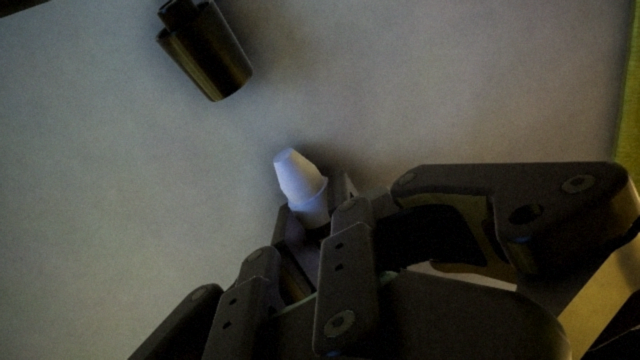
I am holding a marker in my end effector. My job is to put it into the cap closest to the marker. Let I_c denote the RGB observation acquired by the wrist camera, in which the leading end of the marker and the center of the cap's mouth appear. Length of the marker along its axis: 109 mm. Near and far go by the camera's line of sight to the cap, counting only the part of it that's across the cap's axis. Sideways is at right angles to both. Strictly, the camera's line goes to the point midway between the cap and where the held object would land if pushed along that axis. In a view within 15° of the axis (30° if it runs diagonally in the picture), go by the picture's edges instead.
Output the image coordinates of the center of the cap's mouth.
(231, 84)

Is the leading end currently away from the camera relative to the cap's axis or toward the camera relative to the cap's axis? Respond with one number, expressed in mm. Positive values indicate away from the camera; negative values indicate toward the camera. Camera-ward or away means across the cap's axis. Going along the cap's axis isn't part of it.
3.2

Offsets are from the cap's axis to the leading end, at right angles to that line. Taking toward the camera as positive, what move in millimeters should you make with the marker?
3.2 mm

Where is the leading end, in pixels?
(282, 155)

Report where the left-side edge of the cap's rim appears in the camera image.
(211, 99)

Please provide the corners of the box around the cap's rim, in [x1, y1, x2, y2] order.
[211, 69, 251, 100]

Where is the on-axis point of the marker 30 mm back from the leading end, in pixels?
(326, 218)

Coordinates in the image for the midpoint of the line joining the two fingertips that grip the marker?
(324, 210)

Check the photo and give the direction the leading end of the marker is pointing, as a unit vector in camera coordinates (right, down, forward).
[-0.50, -0.75, -0.43]

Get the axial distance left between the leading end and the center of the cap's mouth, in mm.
31.2 mm

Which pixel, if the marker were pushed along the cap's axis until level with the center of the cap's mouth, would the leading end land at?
(229, 82)

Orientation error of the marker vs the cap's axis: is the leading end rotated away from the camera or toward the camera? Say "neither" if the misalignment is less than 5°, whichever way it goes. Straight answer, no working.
away

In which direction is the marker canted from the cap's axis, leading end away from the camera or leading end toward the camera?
away

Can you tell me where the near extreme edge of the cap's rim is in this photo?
(235, 90)

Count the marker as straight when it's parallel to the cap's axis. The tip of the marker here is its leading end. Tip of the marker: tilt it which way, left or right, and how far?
2° to the left

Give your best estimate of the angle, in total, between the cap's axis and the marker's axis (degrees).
7°
